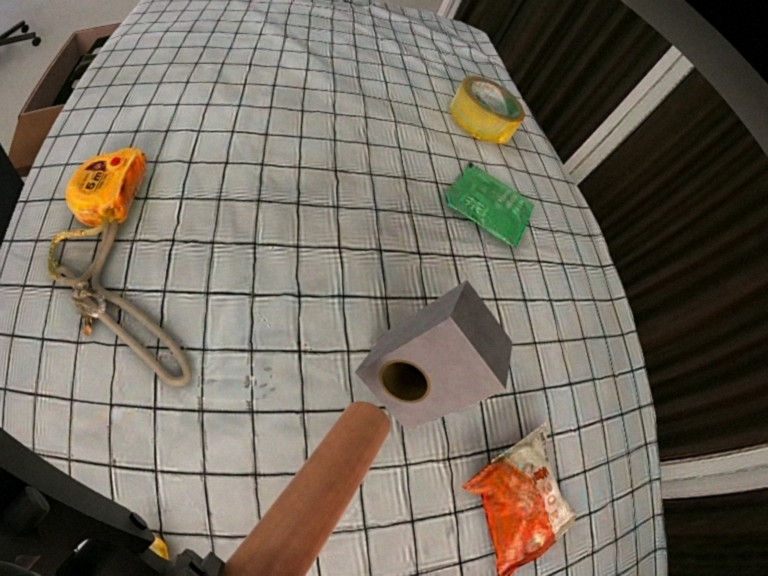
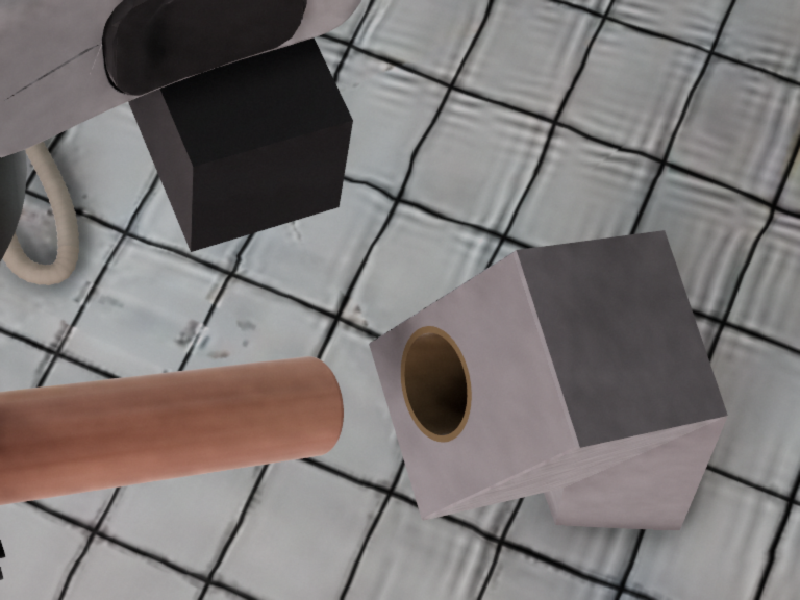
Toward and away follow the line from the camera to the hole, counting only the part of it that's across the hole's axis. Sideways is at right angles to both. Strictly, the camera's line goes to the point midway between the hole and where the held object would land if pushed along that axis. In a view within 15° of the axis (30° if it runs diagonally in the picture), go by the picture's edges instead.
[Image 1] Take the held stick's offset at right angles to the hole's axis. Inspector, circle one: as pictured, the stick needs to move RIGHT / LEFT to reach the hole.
Right
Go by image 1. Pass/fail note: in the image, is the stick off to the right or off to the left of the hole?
Off to the left
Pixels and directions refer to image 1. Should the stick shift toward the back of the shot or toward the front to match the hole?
Toward the front
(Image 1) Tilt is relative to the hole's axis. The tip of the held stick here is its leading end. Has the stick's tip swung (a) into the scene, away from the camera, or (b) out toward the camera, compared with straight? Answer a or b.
a
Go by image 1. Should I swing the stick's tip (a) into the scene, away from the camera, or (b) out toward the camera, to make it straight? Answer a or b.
b
